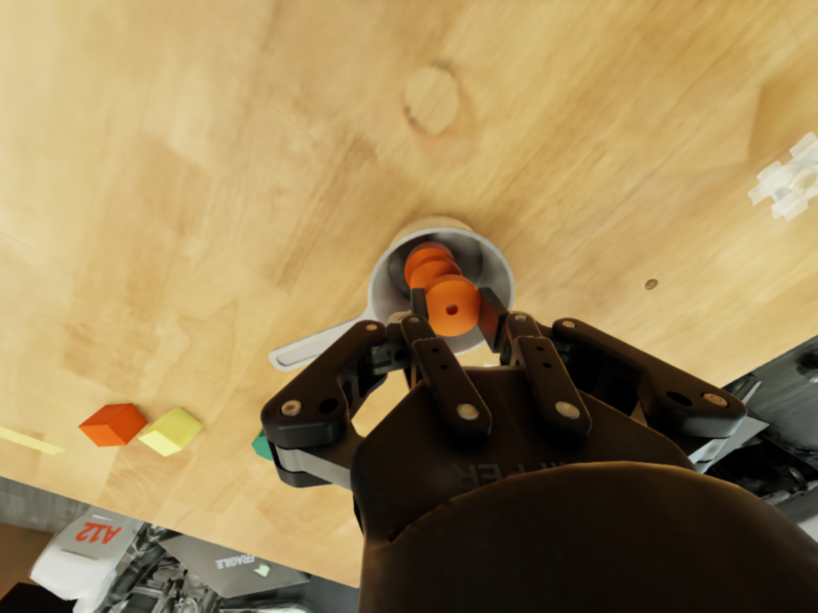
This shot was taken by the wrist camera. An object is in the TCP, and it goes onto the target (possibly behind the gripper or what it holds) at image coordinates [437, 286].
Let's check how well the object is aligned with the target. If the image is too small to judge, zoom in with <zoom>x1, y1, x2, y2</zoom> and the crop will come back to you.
<zoom>380, 230, 510, 360</zoom>
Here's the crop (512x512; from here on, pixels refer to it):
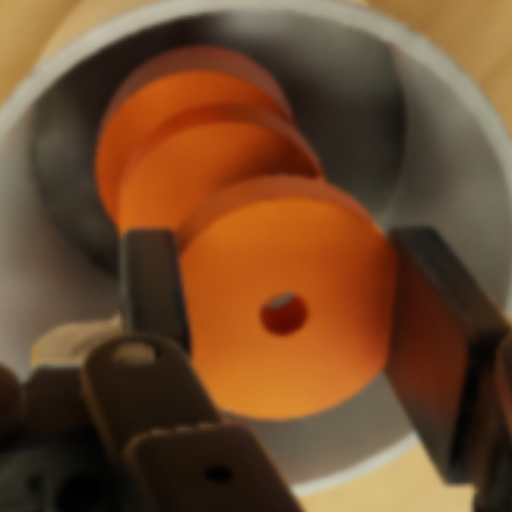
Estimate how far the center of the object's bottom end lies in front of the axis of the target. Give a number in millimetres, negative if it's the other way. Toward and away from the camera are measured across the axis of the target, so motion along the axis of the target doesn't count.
-2.0
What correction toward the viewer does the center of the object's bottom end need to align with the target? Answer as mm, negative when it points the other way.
2.0
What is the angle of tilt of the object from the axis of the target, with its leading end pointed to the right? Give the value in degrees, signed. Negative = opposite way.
-3.7
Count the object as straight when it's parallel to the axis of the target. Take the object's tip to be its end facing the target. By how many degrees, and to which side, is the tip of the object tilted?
3.7° to the left
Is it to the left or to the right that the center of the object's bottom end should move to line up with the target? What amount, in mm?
left, 5.9 mm
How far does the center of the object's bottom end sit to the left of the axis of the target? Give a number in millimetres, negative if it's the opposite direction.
-5.9
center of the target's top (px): (224, 222)
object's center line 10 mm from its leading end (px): (283, 314)
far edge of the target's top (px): (241, 313)
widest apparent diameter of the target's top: 215 px
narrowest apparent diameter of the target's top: 191 px
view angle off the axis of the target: 24.8°
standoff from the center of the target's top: 22.0 mm
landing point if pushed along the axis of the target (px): (260, 226)
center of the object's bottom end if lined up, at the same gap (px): (233, 281)
